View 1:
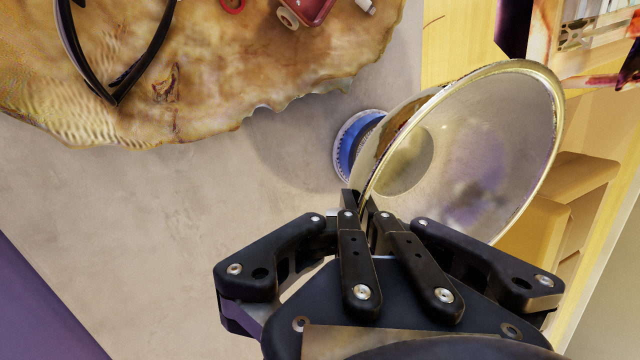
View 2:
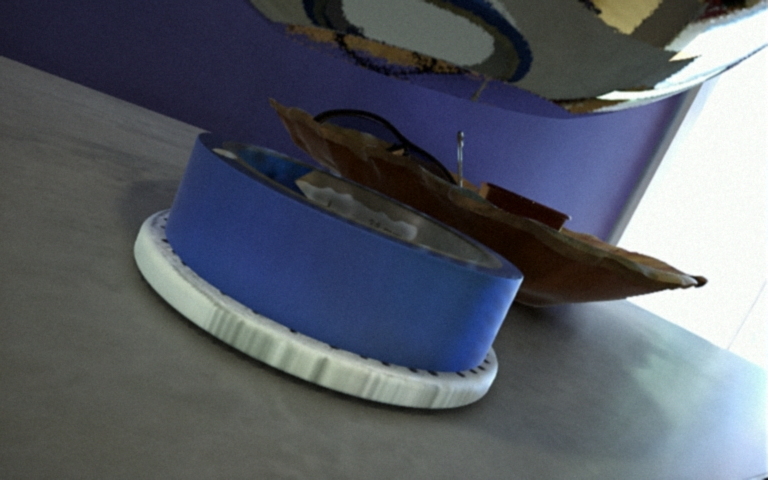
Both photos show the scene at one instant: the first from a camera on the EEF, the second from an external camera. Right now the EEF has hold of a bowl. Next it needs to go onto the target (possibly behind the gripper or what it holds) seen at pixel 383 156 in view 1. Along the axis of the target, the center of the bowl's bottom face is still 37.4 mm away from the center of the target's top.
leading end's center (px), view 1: (401, 163)
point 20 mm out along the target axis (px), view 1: (393, 160)
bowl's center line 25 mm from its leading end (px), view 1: (418, 173)
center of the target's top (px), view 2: (367, 200)
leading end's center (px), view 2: (421, 75)
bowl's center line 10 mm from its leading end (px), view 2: (432, 38)
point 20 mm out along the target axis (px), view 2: (396, 133)
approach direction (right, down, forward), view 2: [-0.40, 0.90, 0.16]
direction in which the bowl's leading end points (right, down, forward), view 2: [-0.28, 0.93, 0.23]
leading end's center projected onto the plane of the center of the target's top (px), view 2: (368, 199)
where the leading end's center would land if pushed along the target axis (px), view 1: (380, 154)
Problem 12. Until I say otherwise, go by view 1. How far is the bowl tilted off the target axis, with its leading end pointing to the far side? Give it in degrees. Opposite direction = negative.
-3
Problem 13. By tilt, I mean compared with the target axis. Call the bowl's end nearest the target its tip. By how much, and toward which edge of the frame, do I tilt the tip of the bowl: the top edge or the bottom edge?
7° toward the bottom edge
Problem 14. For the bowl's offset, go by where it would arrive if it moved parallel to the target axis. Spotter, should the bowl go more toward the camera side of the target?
No
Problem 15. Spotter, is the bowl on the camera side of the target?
Yes
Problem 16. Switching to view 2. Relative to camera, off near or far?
Far
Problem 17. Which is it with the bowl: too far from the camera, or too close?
Too far from the camera, 4.6 mm.
